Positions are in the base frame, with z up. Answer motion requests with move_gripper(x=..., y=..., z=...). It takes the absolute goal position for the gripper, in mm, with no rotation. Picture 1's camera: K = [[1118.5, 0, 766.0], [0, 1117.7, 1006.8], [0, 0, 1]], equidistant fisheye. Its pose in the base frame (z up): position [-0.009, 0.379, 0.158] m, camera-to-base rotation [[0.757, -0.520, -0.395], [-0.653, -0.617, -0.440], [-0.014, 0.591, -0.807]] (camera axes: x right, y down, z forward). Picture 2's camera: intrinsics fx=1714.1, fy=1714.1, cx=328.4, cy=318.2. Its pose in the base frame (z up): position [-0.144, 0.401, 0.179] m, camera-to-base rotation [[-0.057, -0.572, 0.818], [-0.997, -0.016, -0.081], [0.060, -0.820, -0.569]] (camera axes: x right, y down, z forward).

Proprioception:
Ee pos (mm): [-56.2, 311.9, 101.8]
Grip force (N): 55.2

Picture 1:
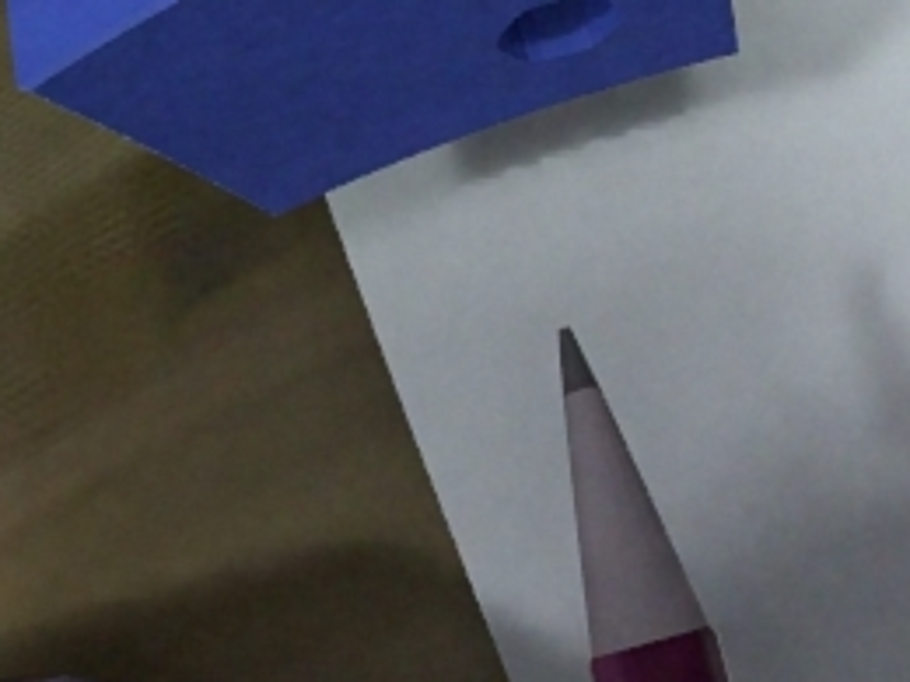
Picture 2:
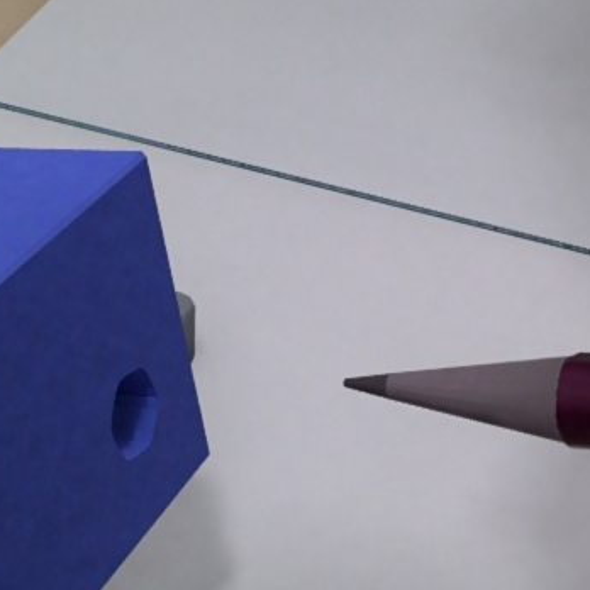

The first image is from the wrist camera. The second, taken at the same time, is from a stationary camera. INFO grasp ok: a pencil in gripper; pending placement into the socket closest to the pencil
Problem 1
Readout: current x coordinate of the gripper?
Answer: -56.2 mm
